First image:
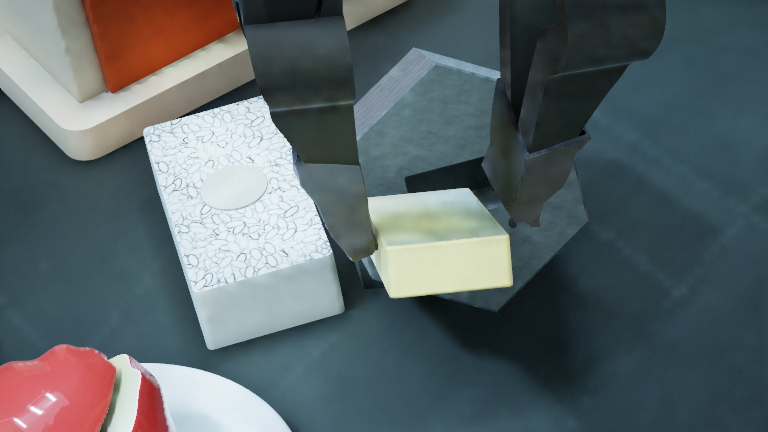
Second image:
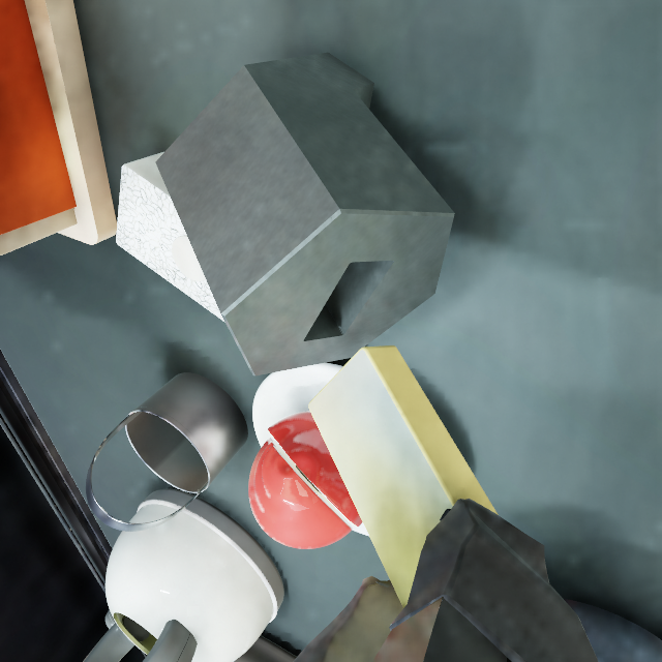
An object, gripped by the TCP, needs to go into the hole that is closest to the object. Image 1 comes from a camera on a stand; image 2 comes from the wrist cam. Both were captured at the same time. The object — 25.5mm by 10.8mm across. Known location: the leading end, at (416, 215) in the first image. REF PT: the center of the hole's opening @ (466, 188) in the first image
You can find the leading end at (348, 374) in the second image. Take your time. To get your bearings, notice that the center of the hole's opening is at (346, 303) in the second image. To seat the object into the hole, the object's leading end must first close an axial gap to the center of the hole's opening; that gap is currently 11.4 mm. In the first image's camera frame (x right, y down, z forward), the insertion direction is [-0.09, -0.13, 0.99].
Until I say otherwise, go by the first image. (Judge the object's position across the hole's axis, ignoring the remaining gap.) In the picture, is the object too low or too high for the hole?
It's too low in the picture.

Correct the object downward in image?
No

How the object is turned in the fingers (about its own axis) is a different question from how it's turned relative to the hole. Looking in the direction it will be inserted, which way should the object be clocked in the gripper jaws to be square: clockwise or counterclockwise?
Counterclockwise

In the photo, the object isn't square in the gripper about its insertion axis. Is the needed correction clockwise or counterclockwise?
Counterclockwise

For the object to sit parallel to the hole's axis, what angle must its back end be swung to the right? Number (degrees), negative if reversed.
1

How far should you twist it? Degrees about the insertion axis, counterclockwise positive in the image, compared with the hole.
+9

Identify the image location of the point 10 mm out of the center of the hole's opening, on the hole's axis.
(471, 193)

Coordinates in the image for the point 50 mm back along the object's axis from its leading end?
(437, 247)

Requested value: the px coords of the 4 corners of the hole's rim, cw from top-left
(403, 177), (515, 148), (528, 199), (416, 228)

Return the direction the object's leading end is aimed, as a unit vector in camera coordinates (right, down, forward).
[-0.08, -0.14, 0.99]

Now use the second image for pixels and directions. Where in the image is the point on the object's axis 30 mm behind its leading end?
(410, 489)

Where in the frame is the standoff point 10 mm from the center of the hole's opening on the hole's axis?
(366, 336)

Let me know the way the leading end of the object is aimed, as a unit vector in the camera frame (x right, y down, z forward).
[-0.43, -0.79, 0.44]

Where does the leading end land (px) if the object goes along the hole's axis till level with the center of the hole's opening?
(328, 337)

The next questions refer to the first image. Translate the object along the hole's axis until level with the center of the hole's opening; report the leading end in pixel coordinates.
(411, 209)

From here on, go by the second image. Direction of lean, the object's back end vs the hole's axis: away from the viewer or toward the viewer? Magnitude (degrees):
Away, 1°

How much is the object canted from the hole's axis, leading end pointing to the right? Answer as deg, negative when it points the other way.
1
